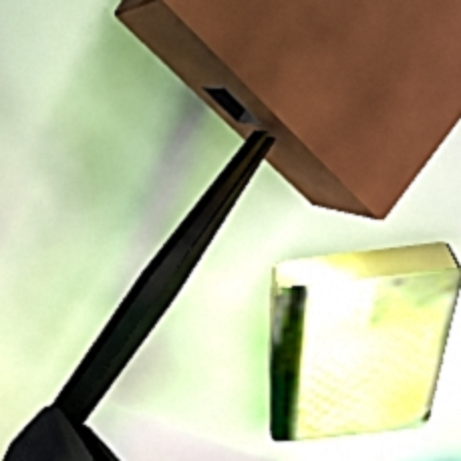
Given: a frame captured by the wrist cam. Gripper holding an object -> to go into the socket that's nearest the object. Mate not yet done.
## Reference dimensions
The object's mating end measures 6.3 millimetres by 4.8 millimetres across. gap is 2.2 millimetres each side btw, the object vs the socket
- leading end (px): (265, 134)
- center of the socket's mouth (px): (231, 105)
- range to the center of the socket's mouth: 14.5 cm
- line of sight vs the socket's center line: 73 deg
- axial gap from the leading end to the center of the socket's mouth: 1.6 mm
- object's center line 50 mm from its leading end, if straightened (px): (121, 334)
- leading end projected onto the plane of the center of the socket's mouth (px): (270, 127)
